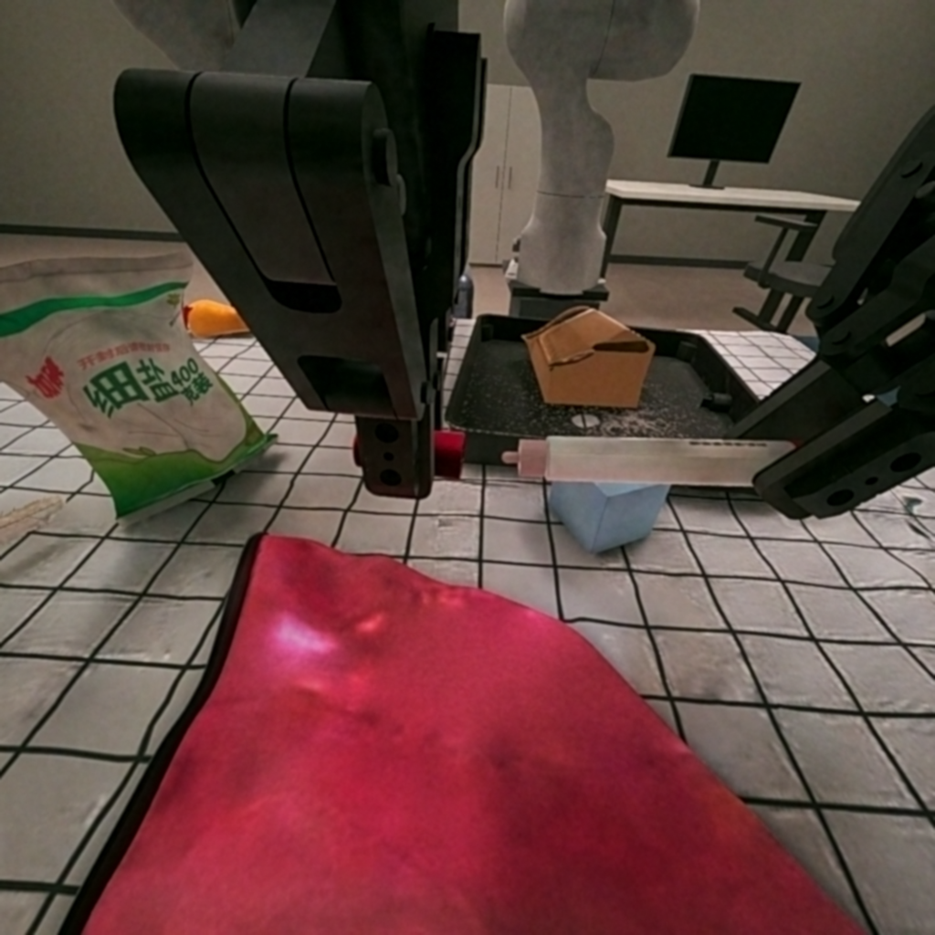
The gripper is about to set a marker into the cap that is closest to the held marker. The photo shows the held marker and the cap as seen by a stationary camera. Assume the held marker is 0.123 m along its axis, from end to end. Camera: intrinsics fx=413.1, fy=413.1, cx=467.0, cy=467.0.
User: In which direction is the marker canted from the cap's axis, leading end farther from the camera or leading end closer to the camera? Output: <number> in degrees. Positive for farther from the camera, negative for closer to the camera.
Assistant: 2.5
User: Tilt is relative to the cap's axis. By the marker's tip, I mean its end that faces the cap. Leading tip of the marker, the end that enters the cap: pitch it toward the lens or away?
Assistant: Toward the lens
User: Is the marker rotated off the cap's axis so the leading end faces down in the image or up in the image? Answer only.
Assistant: down
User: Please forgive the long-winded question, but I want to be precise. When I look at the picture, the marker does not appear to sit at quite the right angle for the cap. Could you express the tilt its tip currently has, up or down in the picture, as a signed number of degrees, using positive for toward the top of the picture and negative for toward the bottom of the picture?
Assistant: -3.9°
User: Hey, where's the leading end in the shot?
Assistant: (501, 457)
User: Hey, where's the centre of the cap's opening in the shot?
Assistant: (462, 456)
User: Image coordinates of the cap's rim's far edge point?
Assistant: (463, 456)
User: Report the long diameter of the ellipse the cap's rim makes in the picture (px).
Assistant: 40 px
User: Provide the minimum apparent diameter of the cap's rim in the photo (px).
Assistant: 2 px
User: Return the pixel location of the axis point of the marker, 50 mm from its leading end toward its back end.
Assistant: (650, 460)
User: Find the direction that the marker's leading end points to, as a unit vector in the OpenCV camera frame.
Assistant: [-1.00, -0.03, 0.07]
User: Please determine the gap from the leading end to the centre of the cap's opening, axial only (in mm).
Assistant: 13.4 mm
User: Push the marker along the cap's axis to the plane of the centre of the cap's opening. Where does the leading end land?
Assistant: (463, 453)
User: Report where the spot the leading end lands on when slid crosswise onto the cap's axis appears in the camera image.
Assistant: (501, 460)
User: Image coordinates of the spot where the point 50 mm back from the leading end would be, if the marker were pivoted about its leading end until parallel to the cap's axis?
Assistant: (647, 470)
